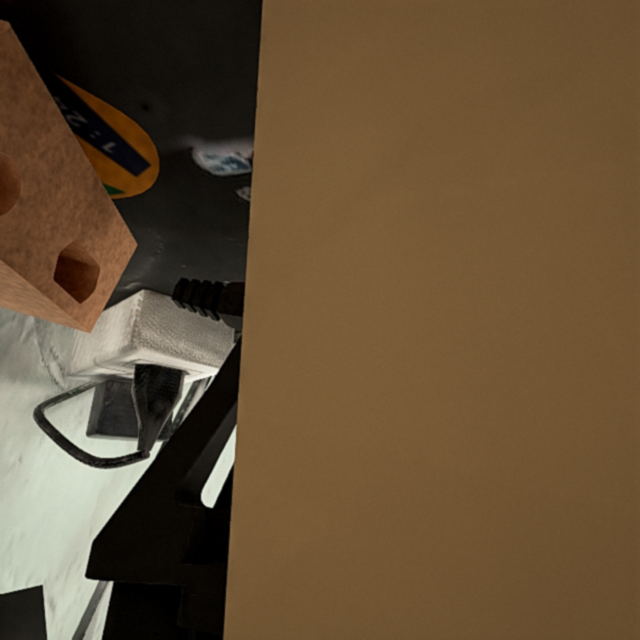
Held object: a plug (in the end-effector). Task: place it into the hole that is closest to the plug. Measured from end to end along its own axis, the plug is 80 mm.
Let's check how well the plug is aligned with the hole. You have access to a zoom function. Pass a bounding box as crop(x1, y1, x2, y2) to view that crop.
crop(0, 140, 300, 440)
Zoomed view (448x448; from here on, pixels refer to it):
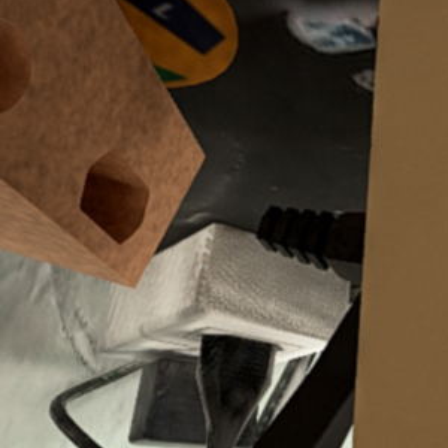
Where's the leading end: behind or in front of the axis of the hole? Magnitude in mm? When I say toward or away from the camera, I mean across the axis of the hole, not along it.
13.0 mm behind
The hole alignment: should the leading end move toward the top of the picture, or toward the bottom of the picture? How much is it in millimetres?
3.6 mm down
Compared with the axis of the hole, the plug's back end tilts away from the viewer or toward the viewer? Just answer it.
toward
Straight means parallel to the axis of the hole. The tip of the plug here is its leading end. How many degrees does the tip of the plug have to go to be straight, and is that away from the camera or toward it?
10.2°, toward the camera
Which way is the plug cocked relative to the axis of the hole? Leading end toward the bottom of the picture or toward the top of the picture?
down
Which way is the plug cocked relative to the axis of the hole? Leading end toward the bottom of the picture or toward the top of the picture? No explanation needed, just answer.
down
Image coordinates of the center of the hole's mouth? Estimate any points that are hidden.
(117, 198)
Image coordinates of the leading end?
(269, 228)
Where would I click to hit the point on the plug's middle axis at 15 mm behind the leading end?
(325, 241)
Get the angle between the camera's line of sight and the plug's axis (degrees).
60.4
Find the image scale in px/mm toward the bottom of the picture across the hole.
4.5
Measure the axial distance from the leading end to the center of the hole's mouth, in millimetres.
29.6
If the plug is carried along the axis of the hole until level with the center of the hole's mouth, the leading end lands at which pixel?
(153, 193)
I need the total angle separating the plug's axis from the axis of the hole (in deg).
10.6
